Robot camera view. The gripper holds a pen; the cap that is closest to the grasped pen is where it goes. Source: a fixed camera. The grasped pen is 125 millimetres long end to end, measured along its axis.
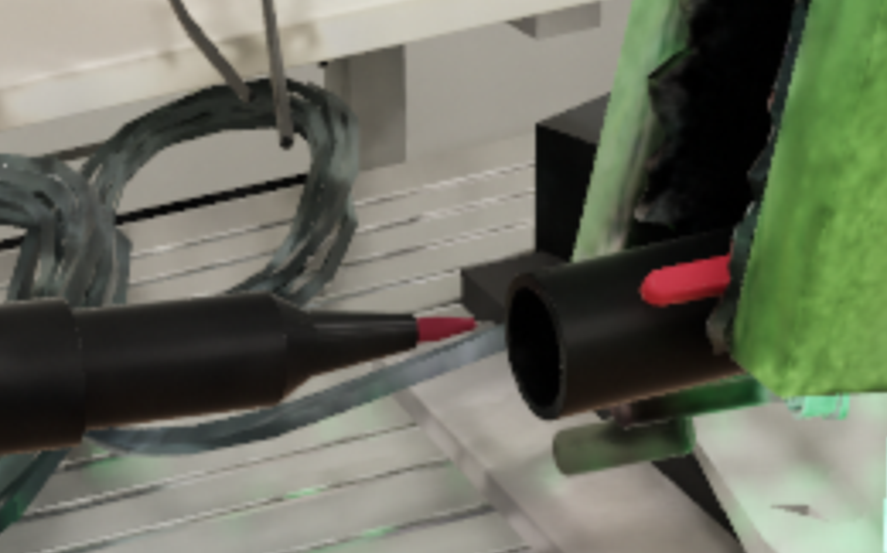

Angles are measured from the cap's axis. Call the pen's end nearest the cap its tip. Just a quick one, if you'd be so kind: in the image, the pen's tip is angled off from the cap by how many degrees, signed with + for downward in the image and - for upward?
+6°

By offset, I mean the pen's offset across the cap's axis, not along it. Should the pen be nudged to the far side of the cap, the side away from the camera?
No

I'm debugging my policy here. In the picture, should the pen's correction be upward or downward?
Downward

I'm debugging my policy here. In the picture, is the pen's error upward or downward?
Upward

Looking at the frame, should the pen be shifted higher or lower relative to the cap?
Lower

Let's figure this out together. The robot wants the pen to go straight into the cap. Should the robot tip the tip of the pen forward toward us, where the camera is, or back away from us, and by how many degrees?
Forward toward us, 4 degrees.
